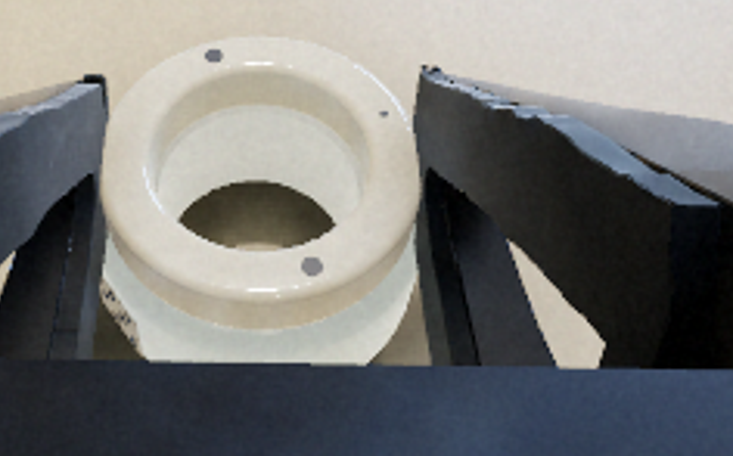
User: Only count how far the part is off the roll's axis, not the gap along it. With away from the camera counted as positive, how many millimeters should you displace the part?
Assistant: 1.8 mm
